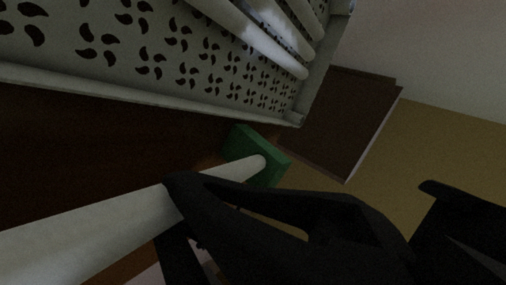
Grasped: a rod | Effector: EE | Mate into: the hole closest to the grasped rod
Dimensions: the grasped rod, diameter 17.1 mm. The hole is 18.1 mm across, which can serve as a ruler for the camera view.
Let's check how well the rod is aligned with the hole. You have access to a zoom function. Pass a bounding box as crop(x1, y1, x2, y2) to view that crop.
crop(180, 110, 280, 210)
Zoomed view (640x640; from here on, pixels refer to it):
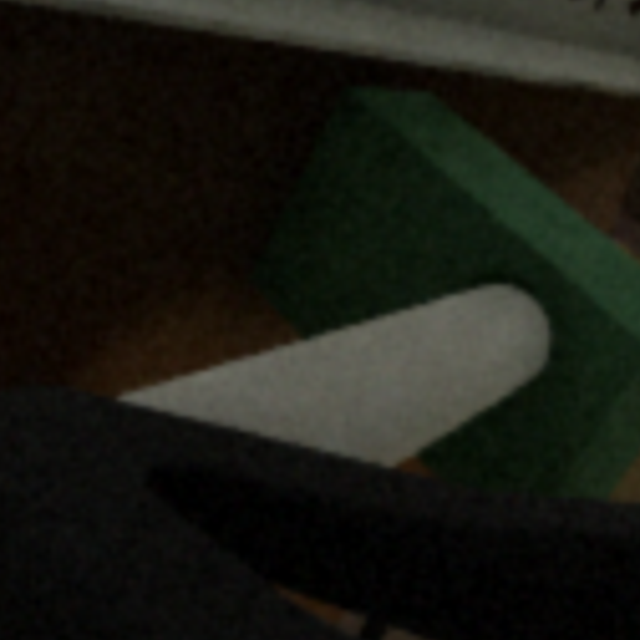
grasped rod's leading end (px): (499, 336)
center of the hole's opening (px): (501, 325)
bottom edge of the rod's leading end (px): (510, 388)
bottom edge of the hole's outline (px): (510, 378)
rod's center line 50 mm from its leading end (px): (380, 391)
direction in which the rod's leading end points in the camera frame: [0.32, -0.03, 0.95]
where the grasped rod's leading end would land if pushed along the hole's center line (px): (517, 333)
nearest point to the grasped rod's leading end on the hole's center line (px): (483, 328)

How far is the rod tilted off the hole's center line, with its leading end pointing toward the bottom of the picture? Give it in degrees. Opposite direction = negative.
-4

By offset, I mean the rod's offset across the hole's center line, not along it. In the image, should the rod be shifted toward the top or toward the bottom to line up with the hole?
Toward the top

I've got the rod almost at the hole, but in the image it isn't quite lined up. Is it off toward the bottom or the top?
bottom

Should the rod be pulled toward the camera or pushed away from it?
pushed

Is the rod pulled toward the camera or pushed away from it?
pulled

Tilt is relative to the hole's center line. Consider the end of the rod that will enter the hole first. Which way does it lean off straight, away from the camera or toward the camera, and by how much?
Away from the camera, 17°

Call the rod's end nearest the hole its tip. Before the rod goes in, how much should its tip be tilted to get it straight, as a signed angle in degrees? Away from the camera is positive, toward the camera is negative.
-17°
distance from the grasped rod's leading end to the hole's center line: 3.5 mm
